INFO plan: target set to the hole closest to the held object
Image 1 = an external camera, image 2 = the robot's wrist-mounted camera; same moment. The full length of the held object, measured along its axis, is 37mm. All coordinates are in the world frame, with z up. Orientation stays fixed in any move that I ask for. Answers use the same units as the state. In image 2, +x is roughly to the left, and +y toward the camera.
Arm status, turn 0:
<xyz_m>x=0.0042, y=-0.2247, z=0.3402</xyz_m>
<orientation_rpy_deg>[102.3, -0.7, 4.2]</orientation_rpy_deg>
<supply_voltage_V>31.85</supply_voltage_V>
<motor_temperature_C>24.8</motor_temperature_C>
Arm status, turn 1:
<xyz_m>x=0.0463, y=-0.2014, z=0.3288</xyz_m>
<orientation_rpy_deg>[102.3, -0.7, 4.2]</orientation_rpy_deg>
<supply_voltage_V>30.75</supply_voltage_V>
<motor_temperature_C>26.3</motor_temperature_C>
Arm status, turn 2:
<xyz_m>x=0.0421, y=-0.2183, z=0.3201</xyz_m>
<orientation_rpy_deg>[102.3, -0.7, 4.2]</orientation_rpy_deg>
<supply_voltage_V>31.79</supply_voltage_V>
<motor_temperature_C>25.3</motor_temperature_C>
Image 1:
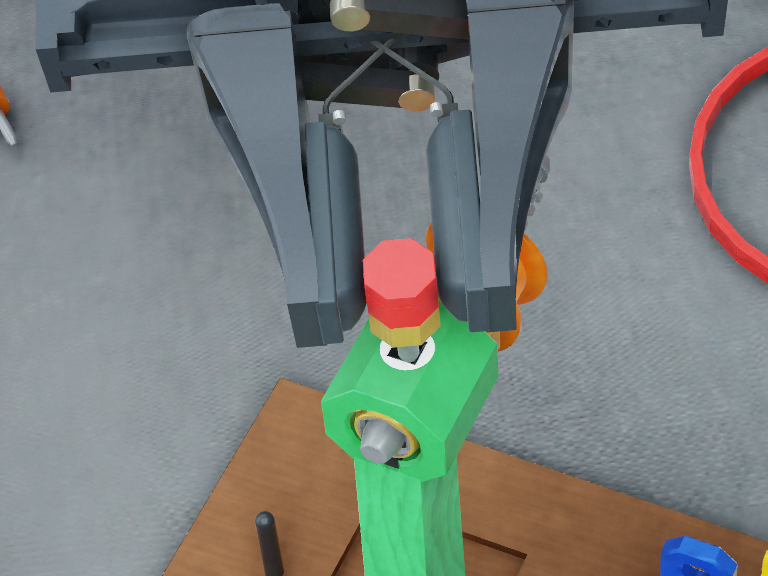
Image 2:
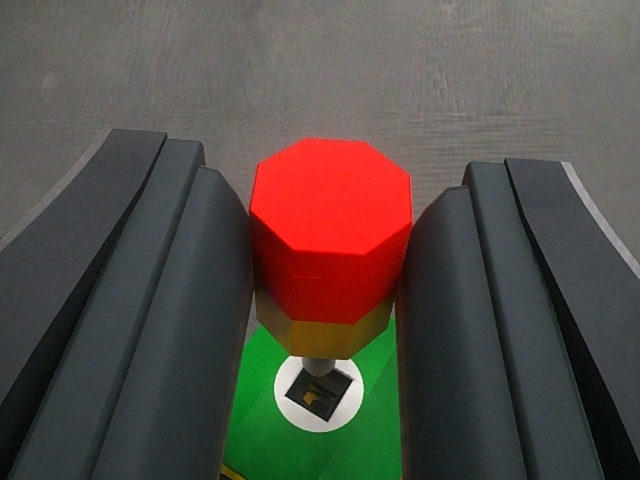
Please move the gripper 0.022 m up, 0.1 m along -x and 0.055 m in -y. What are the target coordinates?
x=-0.0579, y=-0.2733, z=0.3421
